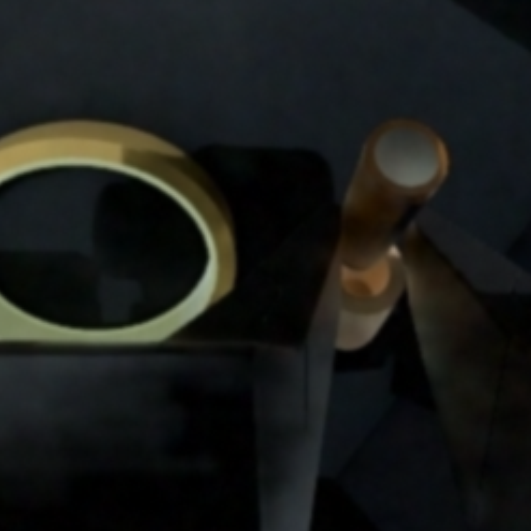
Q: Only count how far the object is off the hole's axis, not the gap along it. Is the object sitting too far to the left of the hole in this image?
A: Yes

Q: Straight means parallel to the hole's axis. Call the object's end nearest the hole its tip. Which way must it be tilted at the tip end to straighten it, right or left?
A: right

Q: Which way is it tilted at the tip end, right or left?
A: left

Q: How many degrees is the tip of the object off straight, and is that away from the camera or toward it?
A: 3°, away from the camera

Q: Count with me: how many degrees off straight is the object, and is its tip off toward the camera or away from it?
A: 3 degrees, away from the camera.

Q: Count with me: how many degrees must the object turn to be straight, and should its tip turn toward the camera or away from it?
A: 3 degrees, toward the camera.
